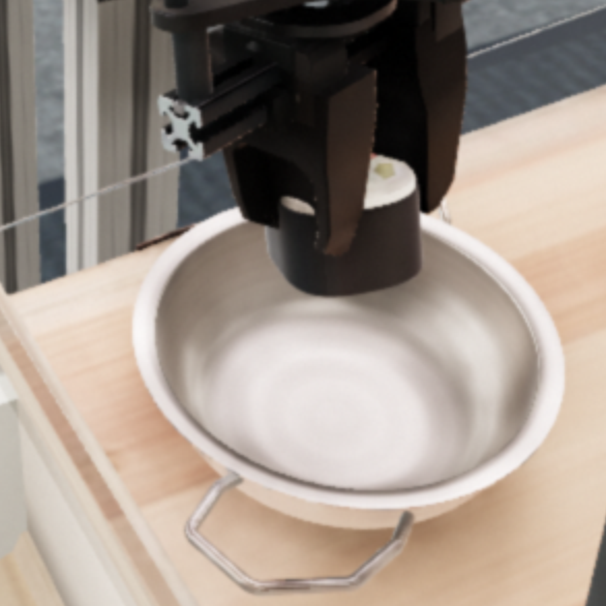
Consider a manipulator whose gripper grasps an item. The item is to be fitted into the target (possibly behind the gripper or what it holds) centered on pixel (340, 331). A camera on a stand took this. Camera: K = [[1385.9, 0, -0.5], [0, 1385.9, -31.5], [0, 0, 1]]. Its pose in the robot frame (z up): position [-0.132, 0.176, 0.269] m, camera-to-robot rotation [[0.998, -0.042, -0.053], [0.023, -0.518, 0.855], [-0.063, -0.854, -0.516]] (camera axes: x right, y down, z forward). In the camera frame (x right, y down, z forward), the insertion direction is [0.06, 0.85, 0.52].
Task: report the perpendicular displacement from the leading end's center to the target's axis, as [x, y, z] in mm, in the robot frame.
[0.5, 0.2, 0.0]
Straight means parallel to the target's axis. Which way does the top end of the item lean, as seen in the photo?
Left
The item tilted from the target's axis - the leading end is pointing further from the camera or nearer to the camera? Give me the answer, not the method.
Nearer
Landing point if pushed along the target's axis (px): x=338, y=332
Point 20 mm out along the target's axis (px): x=345, y=266
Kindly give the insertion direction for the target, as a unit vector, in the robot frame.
[0.00, 0.00, -1.00]
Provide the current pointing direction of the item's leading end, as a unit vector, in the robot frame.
[0.10, -0.22, -0.97]
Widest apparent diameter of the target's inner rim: 390 px
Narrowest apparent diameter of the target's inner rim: 273 px
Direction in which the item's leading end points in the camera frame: [0.16, 0.94, 0.30]
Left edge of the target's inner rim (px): x=154, y=304
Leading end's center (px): x=344, y=257
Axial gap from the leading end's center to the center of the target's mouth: 23.0 mm
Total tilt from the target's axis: 14°
